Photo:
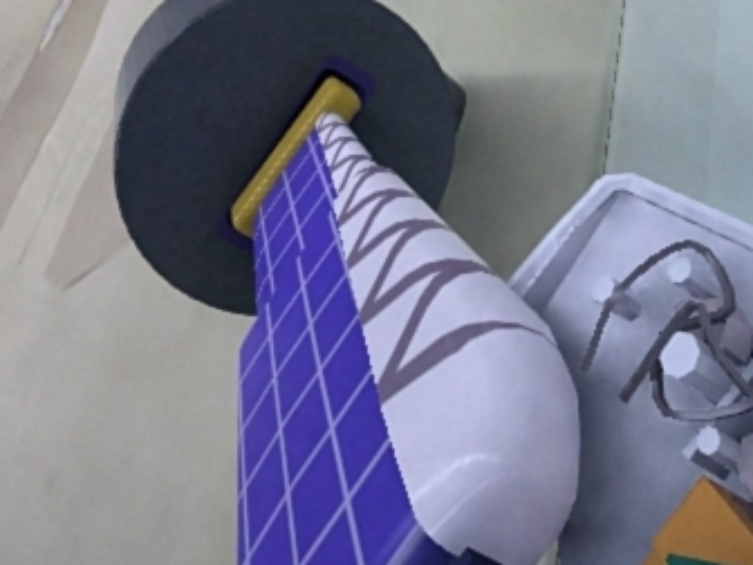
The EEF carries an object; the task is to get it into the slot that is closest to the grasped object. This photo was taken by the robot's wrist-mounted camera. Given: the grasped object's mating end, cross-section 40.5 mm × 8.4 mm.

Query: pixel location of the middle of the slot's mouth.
(297, 156)
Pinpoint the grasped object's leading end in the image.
(292, 150)
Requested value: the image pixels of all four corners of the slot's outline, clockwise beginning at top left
(326, 64), (370, 91), (268, 246), (221, 222)
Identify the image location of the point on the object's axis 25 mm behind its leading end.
(306, 193)
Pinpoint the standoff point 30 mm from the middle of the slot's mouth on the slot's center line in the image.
(328, 205)
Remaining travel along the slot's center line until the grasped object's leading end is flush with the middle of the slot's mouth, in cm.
0.40 cm
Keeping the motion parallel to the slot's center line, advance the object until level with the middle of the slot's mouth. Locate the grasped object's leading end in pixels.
(289, 144)
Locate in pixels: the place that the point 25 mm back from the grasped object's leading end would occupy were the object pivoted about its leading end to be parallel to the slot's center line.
(318, 190)
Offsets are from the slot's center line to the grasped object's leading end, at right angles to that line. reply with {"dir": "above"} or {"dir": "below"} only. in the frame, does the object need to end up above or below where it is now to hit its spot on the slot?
{"dir": "below"}
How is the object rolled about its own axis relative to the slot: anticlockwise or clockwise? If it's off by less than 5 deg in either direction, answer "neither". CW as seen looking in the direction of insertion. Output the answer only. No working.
neither
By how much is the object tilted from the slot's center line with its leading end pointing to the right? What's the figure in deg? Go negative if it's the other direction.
6
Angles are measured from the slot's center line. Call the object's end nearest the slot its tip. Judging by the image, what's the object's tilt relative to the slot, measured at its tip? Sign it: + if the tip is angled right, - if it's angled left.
6°
